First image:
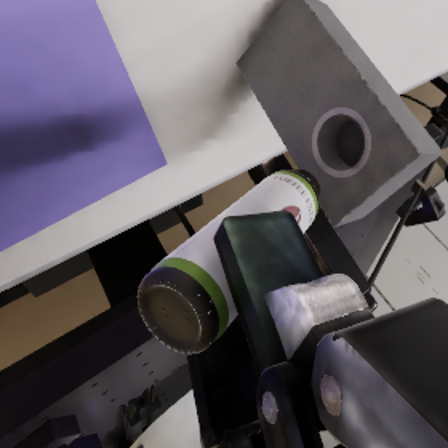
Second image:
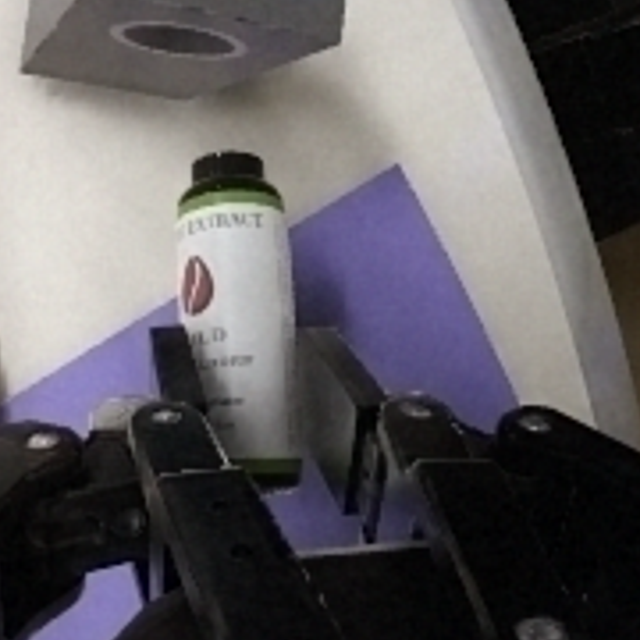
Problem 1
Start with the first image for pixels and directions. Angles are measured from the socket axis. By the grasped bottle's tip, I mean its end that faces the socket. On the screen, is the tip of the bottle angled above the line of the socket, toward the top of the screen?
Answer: Yes
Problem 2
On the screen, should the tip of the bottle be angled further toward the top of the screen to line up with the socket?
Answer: No
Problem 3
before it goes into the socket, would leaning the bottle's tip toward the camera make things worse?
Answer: no
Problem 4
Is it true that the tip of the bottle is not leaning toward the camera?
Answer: Yes
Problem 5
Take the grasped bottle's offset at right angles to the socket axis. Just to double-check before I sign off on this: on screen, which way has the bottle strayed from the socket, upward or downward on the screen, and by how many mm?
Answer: Downward, 17.8 mm
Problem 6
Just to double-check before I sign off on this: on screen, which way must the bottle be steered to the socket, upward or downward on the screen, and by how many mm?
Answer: Upward, 17.8 mm
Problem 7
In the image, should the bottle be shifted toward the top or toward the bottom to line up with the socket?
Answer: Toward the top
